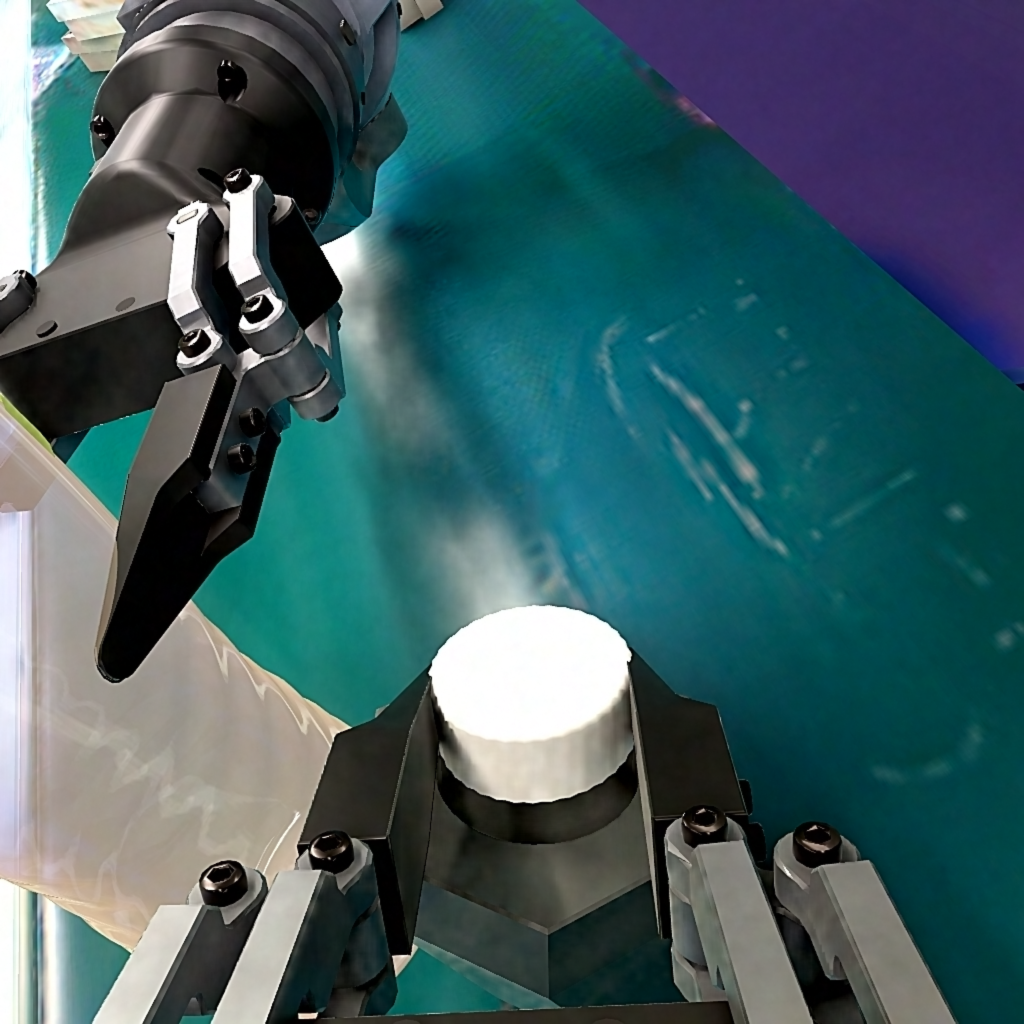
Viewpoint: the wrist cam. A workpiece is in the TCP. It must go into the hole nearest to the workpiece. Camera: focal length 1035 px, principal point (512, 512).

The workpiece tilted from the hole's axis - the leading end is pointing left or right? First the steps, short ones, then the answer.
Leading end at (537, 728)
10 mm back along its center line: (532, 686)
If it were straight, that would be at (536, 685)
The difference has a component of 4.5 px left
At about 5.57 px/mm, that's 4.5 / 5.57 = 0.8 mm
Its back end leans asin(0.8 / 10) = 5° that way, so its leading end points right
Answer: right
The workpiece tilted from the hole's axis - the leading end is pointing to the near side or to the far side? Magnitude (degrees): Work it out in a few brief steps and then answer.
If it were straight, the workpiece would be seen about 49° from end-on
It's seen about 47° from end-on
Its back end leans 49 - 47 = 2° to the near side, so its leading end points to the far side
Answer: 2° to the far side
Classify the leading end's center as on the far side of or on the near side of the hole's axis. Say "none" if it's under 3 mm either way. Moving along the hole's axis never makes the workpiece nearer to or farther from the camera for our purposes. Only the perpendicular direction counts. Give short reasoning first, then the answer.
Leading end at (537, 728), hole at (537, 765)
Gap along the axis ≈ 11.0 mm
Pushed straight in, it lands at (538, 772)
Its miss has a component of 7.0 px to the near side
Scale that way ≈ 3.71 px/mm
Offset = 7.0 / 3.71 = 1.9 mm
Answer: none
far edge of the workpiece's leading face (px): (535, 663)
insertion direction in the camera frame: [0.03, 0.87, 0.49]
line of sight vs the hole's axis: 47°
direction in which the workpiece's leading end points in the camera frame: [0.11, 0.85, 0.51]
